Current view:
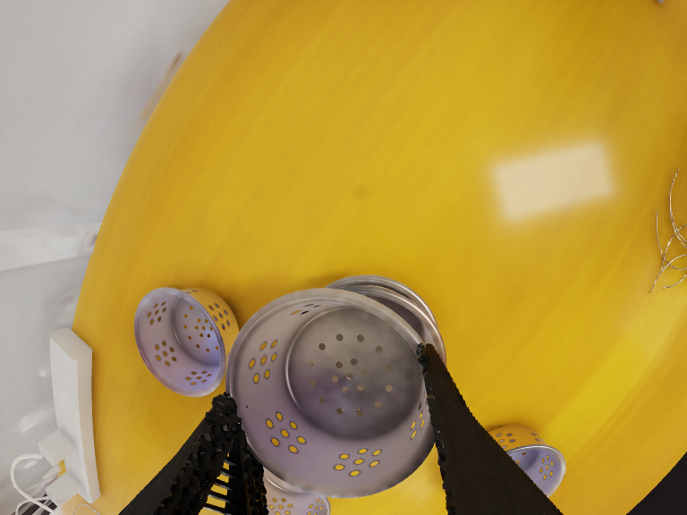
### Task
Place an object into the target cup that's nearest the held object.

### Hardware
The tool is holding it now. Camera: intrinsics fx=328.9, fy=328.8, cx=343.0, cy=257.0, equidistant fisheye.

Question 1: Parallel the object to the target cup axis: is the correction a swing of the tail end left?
no
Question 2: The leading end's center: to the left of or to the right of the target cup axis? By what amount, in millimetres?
4.1 mm left
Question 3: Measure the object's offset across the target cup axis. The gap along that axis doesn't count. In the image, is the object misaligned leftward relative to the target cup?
Yes
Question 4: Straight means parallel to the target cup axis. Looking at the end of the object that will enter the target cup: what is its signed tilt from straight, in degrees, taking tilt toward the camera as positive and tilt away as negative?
-11°
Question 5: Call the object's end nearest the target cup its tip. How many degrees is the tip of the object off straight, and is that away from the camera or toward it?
11°, away from the camera
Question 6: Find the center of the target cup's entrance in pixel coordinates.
(362, 368)
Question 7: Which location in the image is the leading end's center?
(350, 375)
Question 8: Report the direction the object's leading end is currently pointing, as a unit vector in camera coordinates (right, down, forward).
[0.26, 0.08, 0.96]
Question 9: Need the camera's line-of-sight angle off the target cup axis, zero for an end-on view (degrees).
27
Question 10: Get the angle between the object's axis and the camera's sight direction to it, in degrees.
21
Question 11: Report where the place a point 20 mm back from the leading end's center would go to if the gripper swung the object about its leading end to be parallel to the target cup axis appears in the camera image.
(342, 400)
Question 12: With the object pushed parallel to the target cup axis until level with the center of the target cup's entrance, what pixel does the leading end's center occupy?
(352, 366)
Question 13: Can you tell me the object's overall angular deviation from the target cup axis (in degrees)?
13
